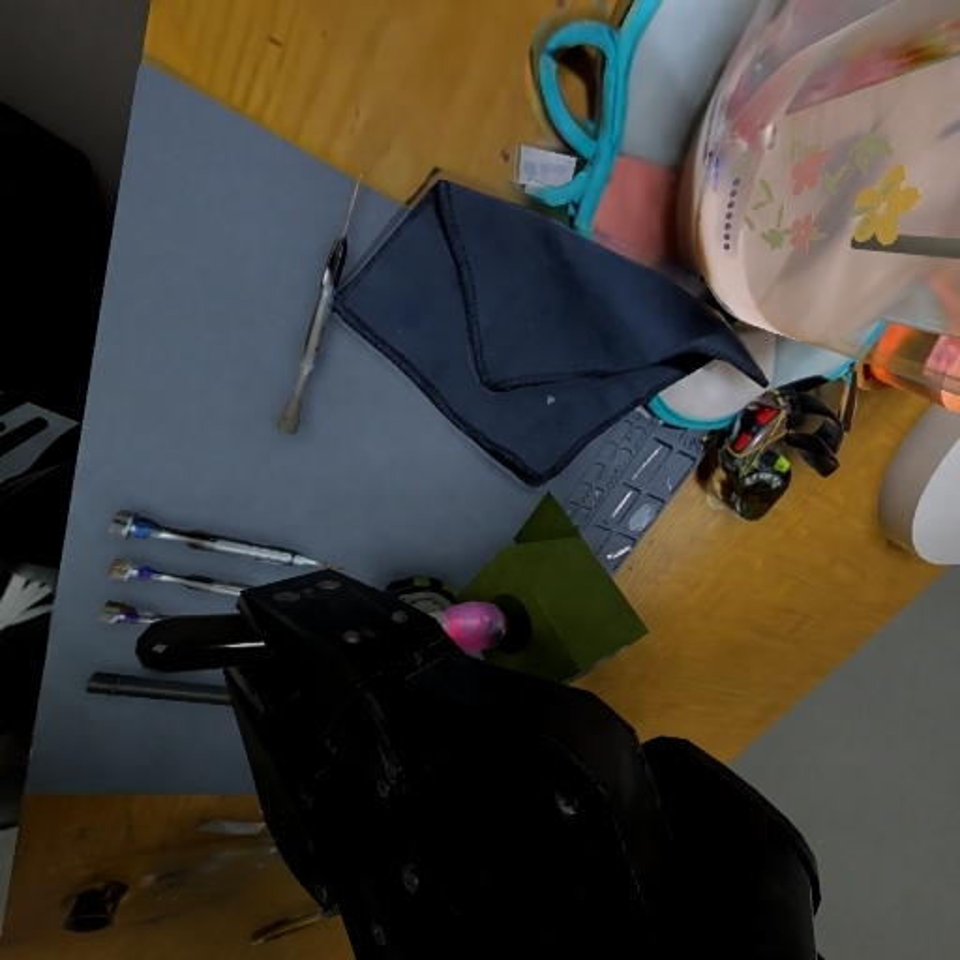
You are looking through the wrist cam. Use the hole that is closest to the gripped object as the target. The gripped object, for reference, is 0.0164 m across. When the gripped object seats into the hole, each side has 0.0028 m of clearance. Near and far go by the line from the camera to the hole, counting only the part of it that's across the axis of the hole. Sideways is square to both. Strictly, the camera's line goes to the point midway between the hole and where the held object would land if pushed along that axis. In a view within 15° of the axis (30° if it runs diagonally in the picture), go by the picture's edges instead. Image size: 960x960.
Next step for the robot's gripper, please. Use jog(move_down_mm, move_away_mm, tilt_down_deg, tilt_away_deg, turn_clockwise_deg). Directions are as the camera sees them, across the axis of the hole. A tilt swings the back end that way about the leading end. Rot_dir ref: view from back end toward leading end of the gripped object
jog(0.7, -0.4, 10, -5, 0)
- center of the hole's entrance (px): (507, 623)
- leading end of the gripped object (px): (500, 624)
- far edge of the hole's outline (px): (487, 630)
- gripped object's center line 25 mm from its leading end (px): (443, 627)
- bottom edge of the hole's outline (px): (517, 655)
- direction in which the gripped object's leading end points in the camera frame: [0.79, 0.15, 0.60]
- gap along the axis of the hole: 3 mm
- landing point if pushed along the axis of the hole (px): (506, 622)
